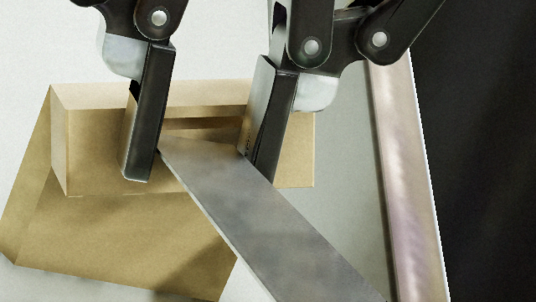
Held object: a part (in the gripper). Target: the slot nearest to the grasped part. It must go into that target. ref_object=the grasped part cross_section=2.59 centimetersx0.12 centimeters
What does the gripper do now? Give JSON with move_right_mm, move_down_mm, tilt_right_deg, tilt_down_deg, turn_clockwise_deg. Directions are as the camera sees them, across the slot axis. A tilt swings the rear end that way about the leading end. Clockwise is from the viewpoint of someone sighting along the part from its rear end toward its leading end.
{"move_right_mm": 3.9, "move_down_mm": -4.5, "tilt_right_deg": 0, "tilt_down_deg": 1, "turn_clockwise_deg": -11}

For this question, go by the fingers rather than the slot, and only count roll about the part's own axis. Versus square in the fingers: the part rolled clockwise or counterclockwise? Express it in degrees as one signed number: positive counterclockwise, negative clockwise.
1

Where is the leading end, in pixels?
x=188, y=140

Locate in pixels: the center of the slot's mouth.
x=201, y=123

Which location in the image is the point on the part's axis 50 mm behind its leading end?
x=220, y=176

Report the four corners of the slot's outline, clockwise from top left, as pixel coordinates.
x=151, y=118, x=250, y=115, x=250, y=127, x=151, y=130

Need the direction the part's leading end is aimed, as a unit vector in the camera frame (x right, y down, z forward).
[-0.21, -0.19, 0.96]

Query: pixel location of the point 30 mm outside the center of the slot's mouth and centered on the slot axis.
x=221, y=144

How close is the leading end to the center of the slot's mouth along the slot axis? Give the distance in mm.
1 mm

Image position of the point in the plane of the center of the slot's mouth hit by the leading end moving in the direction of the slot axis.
x=187, y=139

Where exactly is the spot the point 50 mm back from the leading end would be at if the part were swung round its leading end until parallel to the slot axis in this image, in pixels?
x=221, y=179
